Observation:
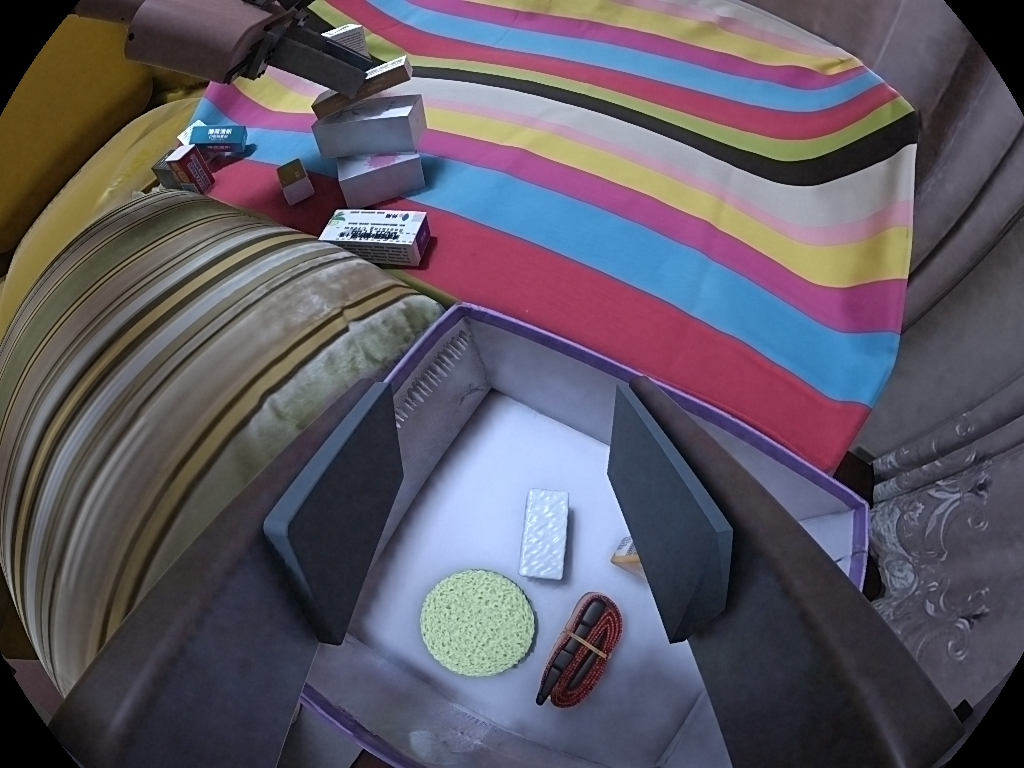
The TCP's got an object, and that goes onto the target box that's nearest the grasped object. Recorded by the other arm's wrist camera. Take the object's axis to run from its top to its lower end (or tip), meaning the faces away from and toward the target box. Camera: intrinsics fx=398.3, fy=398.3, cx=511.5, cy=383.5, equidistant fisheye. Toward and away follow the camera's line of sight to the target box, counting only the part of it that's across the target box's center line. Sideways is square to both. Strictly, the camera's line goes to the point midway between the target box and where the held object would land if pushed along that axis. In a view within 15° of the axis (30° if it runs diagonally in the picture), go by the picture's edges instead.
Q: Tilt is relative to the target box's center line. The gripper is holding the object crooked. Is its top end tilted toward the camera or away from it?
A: away
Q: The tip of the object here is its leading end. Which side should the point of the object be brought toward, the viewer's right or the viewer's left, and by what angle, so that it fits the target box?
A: The viewer's left, 12°
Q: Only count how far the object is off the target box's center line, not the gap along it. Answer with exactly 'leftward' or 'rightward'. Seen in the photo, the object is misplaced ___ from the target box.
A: rightward
